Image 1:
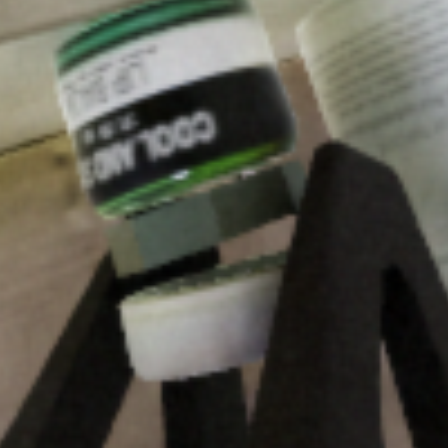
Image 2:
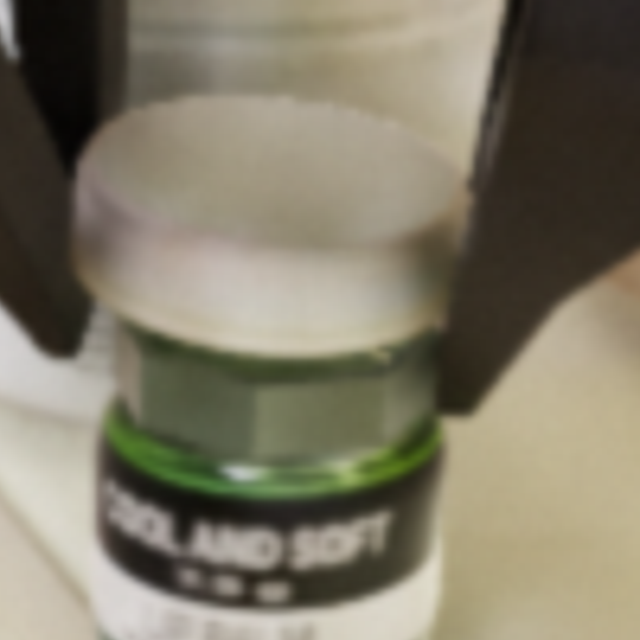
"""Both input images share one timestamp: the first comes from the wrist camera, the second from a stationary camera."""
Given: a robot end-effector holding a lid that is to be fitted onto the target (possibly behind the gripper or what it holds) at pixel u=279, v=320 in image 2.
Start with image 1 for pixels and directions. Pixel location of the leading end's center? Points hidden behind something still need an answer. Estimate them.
[242, 266]
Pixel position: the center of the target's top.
[218, 239]
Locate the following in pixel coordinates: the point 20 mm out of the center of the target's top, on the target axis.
[269, 398]
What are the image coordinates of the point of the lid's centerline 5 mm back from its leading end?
[251, 306]
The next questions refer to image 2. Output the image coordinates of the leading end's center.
[268, 265]
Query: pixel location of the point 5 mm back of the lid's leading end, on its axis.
[274, 211]
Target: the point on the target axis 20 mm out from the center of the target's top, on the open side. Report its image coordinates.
[291, 90]
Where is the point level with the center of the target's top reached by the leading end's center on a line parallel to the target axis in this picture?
[266, 312]
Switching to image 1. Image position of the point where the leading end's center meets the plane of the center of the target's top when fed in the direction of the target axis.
[231, 234]
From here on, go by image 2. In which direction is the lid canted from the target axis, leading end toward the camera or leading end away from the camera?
away
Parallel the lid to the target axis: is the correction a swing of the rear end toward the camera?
no
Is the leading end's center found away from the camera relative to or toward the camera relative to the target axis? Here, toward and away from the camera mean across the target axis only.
away
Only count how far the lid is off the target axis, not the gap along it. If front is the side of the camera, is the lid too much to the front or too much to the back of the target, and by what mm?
Too much to the back, 1.4 mm.
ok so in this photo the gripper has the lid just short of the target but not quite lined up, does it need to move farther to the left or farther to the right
farther to the right
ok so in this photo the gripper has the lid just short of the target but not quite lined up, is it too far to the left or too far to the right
too far to the left
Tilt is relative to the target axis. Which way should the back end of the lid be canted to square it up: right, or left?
It should be canted left.
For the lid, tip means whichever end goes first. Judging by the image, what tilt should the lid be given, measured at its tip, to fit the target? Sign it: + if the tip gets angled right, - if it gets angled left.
3°
